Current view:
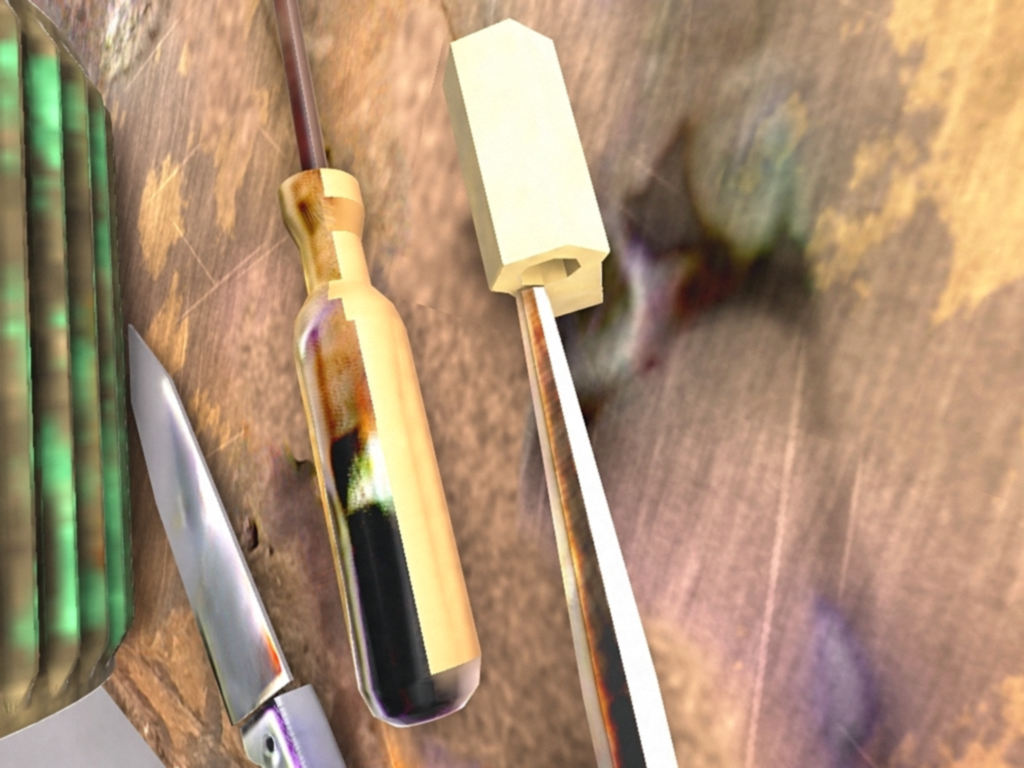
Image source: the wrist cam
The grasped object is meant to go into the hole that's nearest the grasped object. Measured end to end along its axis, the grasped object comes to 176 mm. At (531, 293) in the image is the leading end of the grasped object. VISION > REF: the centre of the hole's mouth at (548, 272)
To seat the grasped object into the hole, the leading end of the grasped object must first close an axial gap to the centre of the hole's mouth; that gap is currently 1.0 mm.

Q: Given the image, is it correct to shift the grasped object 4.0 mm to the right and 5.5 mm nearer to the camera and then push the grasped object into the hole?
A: Yes. It's already straight, so go ahead.
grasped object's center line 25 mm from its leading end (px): (560, 423)
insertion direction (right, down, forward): [-0.22, -0.95, 0.21]
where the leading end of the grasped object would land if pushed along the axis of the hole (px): (529, 288)
